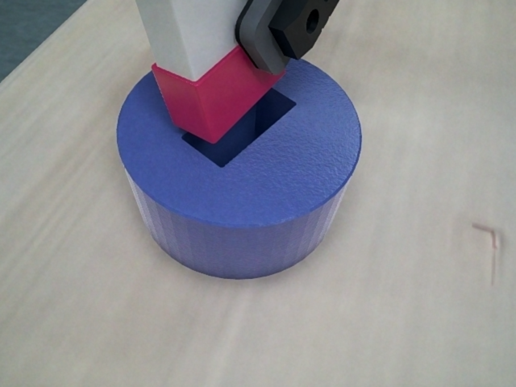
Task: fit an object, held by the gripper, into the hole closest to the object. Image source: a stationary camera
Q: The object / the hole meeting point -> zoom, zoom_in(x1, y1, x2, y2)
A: zoom_in(50, 0, 360, 310)
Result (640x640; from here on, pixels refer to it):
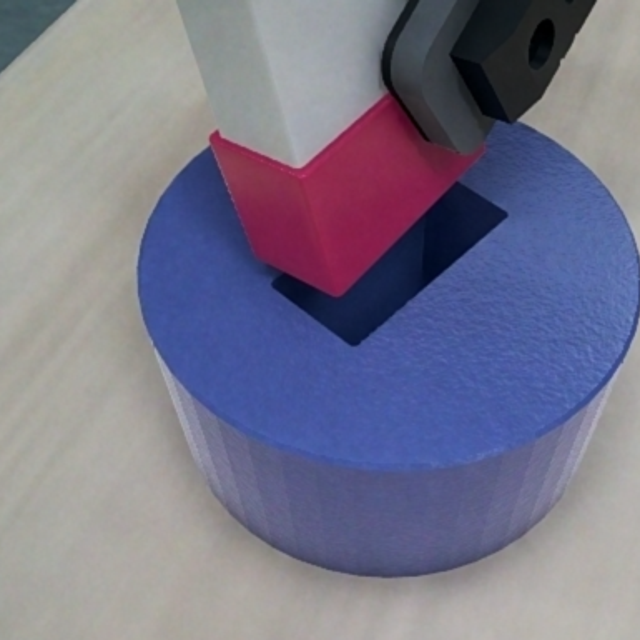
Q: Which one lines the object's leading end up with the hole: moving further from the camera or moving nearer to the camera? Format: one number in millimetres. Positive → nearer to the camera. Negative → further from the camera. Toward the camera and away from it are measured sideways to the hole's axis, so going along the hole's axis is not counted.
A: 3
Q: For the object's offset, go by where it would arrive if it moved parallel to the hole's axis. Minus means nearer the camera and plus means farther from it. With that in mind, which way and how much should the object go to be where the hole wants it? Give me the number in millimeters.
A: -3 mm
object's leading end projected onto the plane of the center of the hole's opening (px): [374, 236]
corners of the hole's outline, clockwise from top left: [268, 284], [428, 163], [510, 214], [354, 348]
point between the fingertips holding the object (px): [383, 51]
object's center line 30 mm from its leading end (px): [333, 23]
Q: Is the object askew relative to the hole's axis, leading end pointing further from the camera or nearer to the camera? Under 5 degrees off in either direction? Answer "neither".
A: neither
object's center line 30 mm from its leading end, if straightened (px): [374, 28]
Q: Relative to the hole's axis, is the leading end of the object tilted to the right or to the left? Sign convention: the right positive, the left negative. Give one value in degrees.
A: 10.2
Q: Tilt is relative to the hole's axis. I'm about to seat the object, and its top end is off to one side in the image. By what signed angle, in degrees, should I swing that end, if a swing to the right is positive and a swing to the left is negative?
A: 10.2°
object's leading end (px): [374, 202]
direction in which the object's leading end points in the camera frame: [0.12, 0.59, 0.80]
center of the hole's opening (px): [394, 248]
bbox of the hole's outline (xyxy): [268, 163, 510, 348]
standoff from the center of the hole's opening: 8 mm
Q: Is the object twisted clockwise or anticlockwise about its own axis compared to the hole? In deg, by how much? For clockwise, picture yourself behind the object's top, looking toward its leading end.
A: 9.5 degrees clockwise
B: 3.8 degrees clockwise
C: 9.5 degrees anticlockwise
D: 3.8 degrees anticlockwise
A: D
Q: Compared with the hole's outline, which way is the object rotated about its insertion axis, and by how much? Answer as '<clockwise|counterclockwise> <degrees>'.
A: counterclockwise 3.8
